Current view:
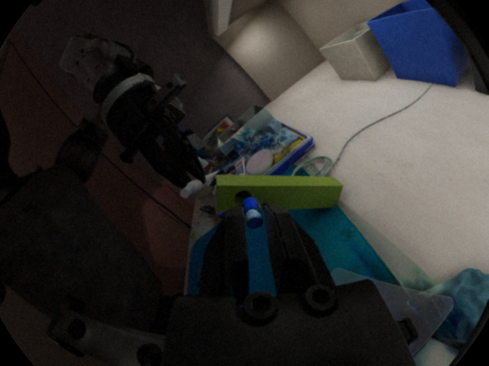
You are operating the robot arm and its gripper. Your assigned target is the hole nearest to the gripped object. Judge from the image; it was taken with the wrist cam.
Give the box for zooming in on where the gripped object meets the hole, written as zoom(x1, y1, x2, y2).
zoom(200, 140, 300, 240)
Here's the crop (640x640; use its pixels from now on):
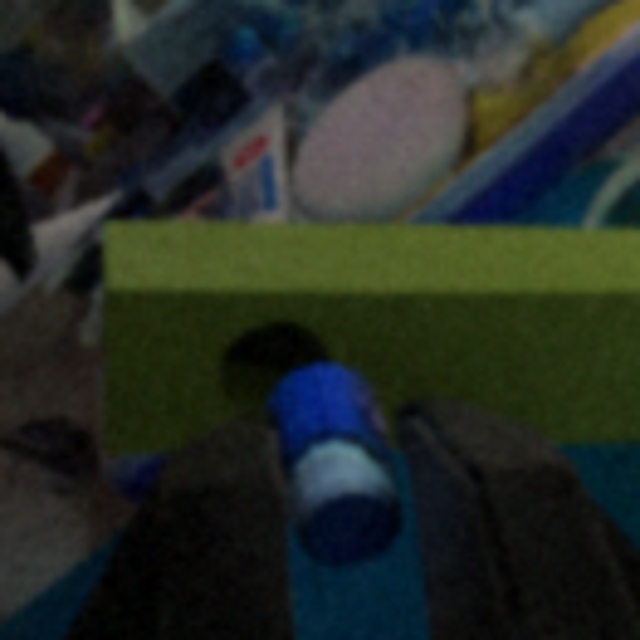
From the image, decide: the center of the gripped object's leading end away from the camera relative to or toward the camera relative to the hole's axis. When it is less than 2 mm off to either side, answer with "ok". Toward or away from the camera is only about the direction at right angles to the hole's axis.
Toward
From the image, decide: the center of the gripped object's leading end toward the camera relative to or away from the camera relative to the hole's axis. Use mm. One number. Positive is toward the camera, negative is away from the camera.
6.3
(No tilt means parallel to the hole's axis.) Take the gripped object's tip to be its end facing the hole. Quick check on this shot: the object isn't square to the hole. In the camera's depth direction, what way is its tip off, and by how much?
Away from the camera, 3°
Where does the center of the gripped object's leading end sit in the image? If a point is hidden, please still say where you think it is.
[321, 411]
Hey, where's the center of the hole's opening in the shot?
[275, 371]
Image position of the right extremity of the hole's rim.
[330, 356]
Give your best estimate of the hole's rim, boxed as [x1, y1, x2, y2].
[219, 322, 331, 418]
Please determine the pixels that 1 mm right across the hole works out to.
9.0
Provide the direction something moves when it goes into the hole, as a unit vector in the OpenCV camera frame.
[-0.14, -0.44, 0.88]
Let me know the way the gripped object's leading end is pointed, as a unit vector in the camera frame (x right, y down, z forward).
[-0.10, -0.41, 0.91]
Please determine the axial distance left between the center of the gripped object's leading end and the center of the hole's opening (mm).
19.0 mm
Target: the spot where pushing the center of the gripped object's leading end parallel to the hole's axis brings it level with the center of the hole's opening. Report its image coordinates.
[292, 316]
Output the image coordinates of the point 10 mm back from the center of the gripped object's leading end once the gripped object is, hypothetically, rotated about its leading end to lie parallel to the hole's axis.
[340, 472]
